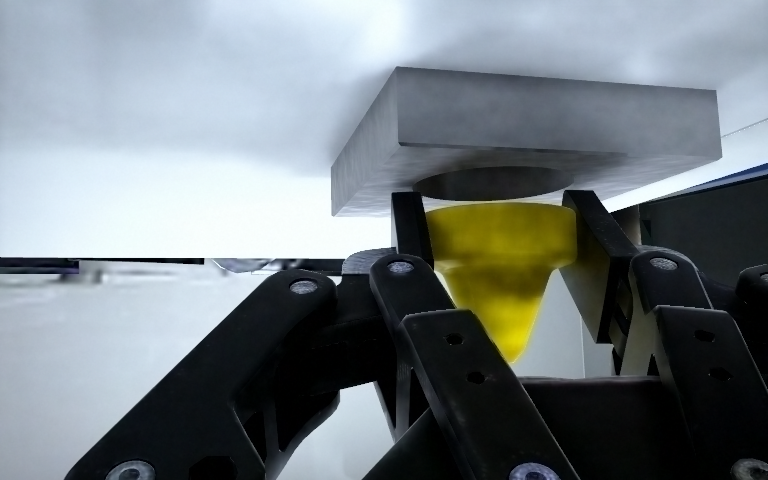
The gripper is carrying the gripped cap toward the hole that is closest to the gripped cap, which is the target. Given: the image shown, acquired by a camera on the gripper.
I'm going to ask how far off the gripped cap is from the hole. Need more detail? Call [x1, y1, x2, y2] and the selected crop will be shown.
[330, 60, 670, 400]
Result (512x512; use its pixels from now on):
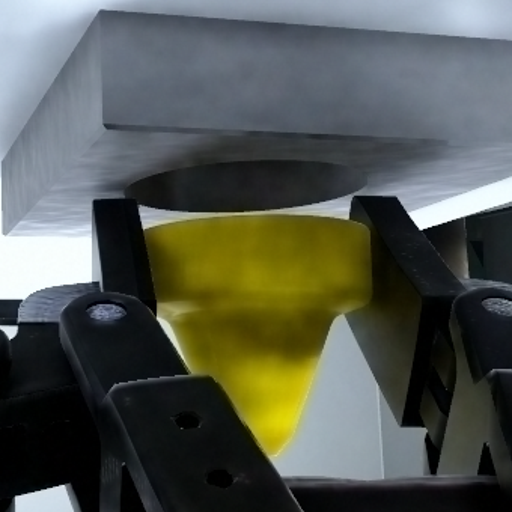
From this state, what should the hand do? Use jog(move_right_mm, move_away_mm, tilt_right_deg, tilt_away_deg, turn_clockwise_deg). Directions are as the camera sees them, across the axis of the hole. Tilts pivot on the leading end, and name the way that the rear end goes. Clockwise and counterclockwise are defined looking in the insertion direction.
jog(-0.2, 2.0, 1, 0, 0)
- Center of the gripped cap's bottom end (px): (247, 236)
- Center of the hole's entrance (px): (244, 189)
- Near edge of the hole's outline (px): (242, 160)
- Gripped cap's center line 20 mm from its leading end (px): (251, 359)
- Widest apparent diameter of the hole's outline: 245 px
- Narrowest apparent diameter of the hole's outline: 51 px
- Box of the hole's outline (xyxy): [124, 159, 369, 212]
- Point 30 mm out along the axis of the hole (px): (252, 371)
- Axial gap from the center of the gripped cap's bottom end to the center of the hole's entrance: 8.2 mm
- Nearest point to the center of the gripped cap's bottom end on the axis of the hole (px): (246, 238)
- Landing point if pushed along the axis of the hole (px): (245, 186)
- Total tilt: 1°
